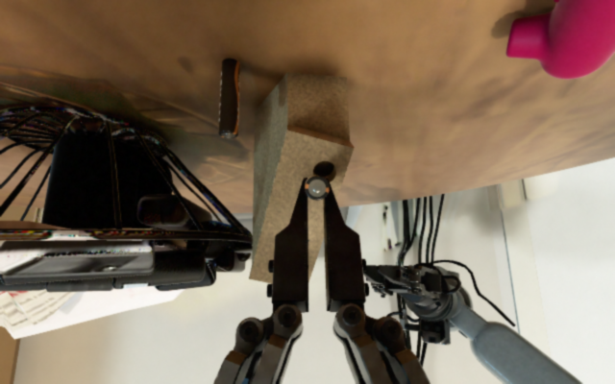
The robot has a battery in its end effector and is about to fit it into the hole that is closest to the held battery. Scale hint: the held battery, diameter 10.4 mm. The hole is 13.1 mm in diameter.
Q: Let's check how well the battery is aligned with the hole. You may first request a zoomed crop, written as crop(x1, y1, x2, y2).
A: crop(270, 150, 370, 250)
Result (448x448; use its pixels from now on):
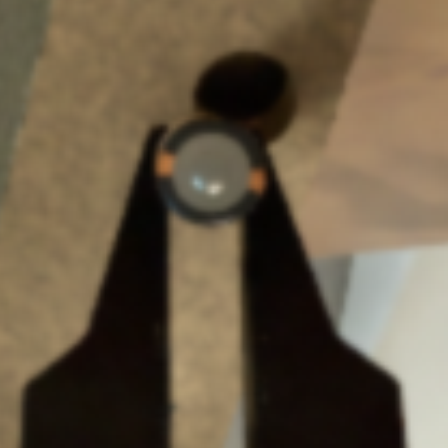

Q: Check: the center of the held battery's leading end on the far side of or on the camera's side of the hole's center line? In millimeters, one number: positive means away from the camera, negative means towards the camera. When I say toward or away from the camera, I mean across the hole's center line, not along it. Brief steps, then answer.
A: Leading end at (196, 154), hole at (245, 101)
Gap along the axis ≈ 2.9 mm
Pushed straight in, it lands at (195, 146)
Its miss has a component of 34.3 px away from the camera
Scale that way ≈ 7.55 px/mm
Offset = 34.3 / 7.55 = 4.5 mm
Answer: +4.5

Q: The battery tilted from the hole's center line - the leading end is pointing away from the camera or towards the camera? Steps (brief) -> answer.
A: If it were straight, the battery would be seen about 20° from end-on
It's seen about 3° from end-on
Its tail end leans 20 - 3 = 17° towards the camera, so its leading end points away from the camera
Answer: away

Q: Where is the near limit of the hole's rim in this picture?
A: (235, 51)

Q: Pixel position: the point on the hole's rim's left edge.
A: (193, 112)

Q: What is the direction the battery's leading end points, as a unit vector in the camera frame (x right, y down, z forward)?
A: [-0.01, -0.06, 1.00]

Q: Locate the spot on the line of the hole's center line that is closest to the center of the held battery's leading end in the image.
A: (246, 109)
